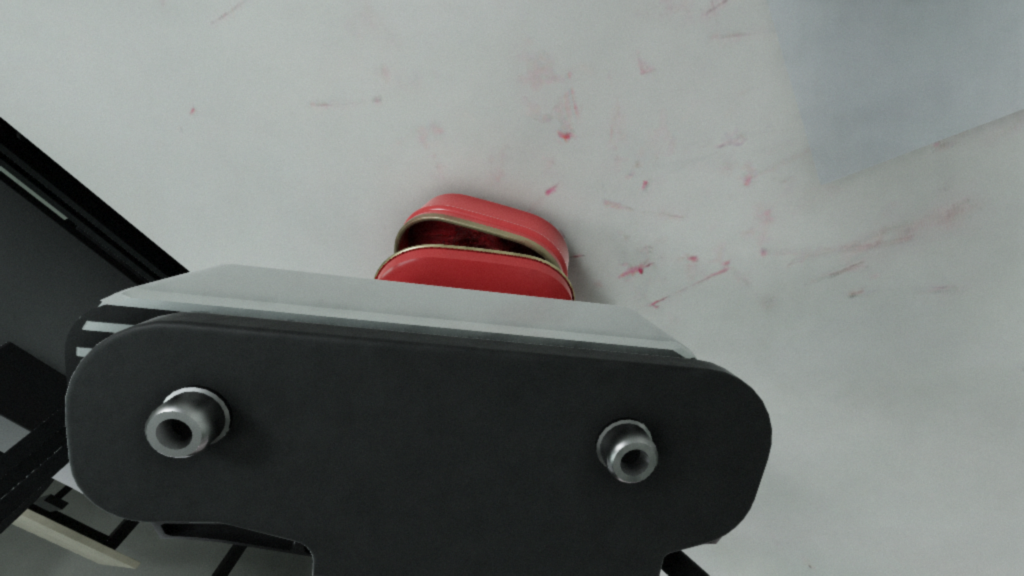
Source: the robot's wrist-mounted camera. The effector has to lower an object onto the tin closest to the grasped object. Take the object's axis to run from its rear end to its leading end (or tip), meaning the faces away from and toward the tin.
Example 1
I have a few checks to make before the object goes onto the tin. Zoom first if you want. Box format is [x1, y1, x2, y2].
[280, 160, 660, 540]
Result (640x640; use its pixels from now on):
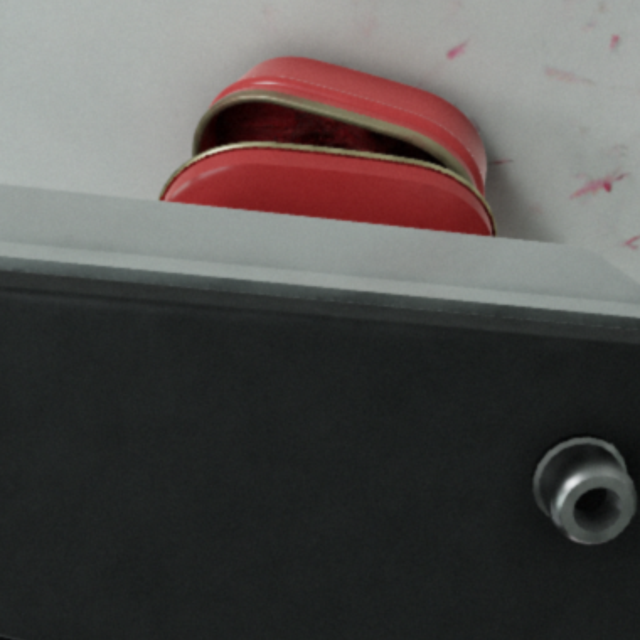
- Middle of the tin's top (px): (317, 291)
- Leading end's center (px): (315, 342)
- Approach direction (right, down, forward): [0.25, -0.62, 0.74]
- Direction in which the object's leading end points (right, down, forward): [-0.03, -0.63, 0.78]
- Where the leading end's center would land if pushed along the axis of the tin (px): (335, 296)
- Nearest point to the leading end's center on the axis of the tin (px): (296, 336)
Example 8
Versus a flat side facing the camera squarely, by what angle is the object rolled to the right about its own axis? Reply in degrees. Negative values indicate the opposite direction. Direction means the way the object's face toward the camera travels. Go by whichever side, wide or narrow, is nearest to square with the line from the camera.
2
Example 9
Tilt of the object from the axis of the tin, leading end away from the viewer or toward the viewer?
Away
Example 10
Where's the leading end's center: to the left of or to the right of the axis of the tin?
Right
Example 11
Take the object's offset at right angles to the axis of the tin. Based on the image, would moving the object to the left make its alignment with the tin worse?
No
